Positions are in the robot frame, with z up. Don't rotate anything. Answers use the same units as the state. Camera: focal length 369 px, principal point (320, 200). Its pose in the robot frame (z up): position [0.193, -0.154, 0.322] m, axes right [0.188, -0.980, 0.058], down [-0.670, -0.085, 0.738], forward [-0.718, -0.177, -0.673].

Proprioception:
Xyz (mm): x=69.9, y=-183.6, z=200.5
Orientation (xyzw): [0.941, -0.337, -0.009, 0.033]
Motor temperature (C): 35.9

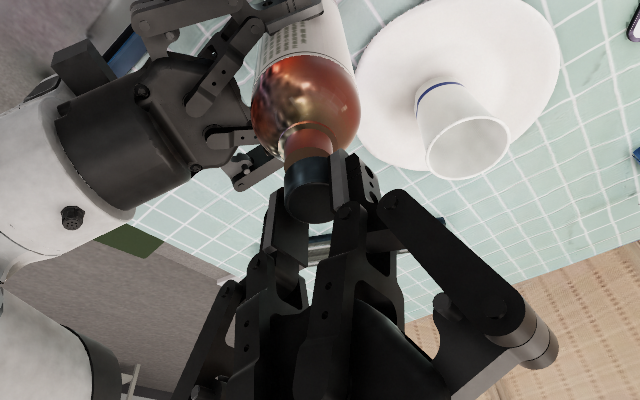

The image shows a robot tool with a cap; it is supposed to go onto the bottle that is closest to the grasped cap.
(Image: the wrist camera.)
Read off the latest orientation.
[0.941, -0.337, -0.009, 0.033]
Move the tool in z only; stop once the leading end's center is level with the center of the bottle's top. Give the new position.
x=69.9, y=-183.6, z=194.0
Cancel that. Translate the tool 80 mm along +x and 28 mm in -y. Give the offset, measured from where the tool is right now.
x=80.0, y=-28.0, z=0.0
